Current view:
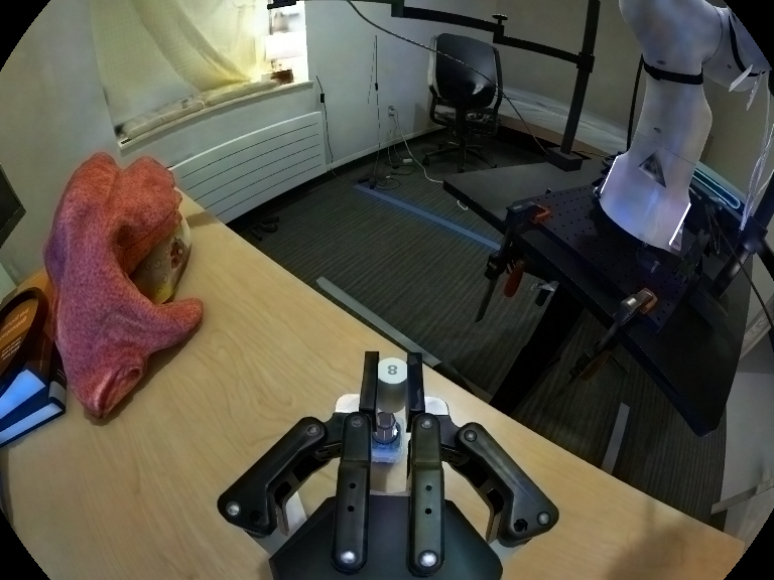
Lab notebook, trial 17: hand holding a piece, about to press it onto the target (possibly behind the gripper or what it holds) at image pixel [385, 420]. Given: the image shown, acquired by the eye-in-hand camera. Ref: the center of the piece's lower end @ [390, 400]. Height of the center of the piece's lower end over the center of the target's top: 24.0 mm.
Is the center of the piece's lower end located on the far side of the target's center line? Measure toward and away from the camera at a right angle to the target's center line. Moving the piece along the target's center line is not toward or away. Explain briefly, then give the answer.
Lower end at [390, 400], target at [385, 420]
Gap along the axis ≈ 24.0 mm
Pushed straight on, it lands at [389, 415]
Its miss has a component of 5.0 px away from the camera
Scale that way ≈ 1.46 px/mm
Offset = 5.0 / 1.46 = 3.4 mm
So: yes
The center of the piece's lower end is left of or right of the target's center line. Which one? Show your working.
Lower end at [390, 400], target at [385, 420]
Gap along the axis ≈ 24.0 mm
Pushed straight on, it lands at [389, 415]
Its miss has a component of 4.4 px right
Scale that way ≈ 1.6 px/mm
Offset = 4.4 / 1.6 = 2.8 mm
So: right
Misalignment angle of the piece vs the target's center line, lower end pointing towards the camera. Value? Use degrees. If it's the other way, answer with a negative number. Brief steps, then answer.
If it were straight, the piece would be seen about 24° from end-on
It's seen about 33° from end-on
Its top leans 33 - 24 = 9° away from the camera, so its lower end points towards the camera
So: 9
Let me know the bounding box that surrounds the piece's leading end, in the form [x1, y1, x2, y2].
[374, 387, 406, 413]
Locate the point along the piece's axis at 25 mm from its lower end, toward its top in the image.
[392, 373]
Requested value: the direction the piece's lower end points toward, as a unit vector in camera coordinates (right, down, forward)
[-0.03, 0.81, 0.59]
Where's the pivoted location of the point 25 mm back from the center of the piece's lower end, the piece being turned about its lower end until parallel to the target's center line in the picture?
[391, 379]
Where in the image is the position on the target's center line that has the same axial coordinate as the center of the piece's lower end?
[385, 405]
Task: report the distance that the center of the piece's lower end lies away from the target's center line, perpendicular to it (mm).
4.4 mm
